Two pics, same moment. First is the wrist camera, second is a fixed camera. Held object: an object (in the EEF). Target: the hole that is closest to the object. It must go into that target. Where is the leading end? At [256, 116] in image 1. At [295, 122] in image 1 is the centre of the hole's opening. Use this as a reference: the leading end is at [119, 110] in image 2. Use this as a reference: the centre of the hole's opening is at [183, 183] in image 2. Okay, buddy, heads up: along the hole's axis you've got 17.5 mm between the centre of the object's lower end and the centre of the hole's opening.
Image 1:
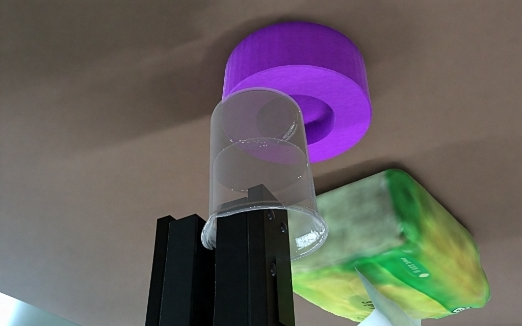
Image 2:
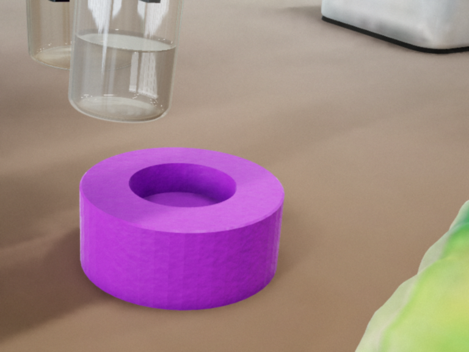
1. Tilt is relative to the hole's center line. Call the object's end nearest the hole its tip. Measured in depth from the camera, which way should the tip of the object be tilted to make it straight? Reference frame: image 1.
Toward the camera
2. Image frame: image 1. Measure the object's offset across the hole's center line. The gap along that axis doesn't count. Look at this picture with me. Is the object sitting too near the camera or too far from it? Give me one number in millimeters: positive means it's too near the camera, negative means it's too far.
+23.9 mm
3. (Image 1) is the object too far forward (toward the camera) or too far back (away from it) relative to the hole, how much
too far forward, 23.9 mm
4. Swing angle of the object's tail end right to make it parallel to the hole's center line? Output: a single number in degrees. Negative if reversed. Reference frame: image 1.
-5
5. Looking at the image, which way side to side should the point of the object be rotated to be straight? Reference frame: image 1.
Right
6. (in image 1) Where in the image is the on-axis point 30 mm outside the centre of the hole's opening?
[296, 180]
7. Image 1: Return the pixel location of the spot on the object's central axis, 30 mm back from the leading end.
[261, 183]
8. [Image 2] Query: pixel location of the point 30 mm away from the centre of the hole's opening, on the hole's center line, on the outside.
[187, 94]
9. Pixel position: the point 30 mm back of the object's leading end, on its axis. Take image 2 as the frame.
[127, 20]
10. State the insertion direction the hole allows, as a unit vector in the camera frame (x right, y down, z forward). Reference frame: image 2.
[-0.07, 0.92, 0.39]
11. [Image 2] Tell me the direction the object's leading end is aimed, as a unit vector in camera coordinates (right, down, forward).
[-0.14, 0.93, 0.34]
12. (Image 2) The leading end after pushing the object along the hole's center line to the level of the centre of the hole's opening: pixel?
[118, 159]
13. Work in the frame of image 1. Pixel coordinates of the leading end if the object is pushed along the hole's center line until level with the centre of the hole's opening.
[258, 82]
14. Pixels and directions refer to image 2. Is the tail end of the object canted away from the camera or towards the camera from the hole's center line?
Away
